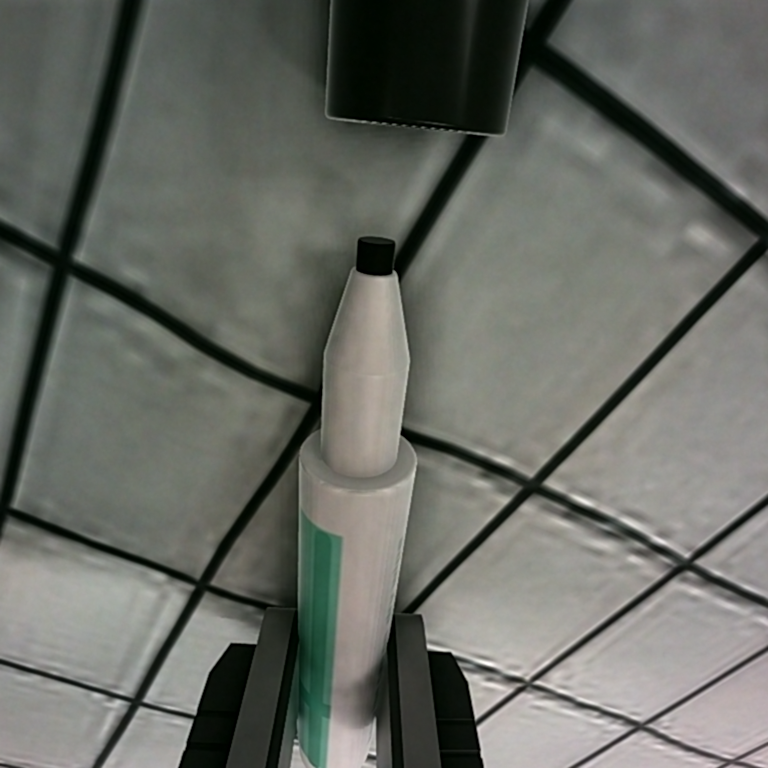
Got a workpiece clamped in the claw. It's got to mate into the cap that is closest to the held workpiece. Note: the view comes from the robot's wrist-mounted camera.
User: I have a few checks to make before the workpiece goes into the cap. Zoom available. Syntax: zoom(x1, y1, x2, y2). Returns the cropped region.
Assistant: zoom(190, 20, 590, 420)
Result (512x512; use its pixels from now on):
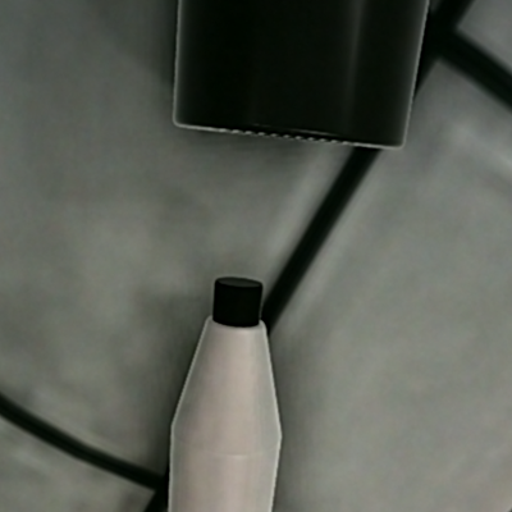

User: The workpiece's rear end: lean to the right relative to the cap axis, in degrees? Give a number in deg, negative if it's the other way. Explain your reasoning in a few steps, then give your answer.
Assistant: Leading end at [239, 281]
20 mm back along its center line: [221, 493]
If it were straight, that would be at [222, 492]
The difference has a component of 0.5 px to the left
At about 10.32 px/mm, that's 0.5 / 10.32 = 0.0 mm
Its rear end leans asin(0.0 / 20) = 0° that way
=> 0
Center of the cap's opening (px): [288, 137]
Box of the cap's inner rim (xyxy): [214, 129, 361, 145]
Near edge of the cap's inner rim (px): [290, 137]
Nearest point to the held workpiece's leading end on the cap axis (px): [271, 289]
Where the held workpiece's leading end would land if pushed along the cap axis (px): [251, 134]
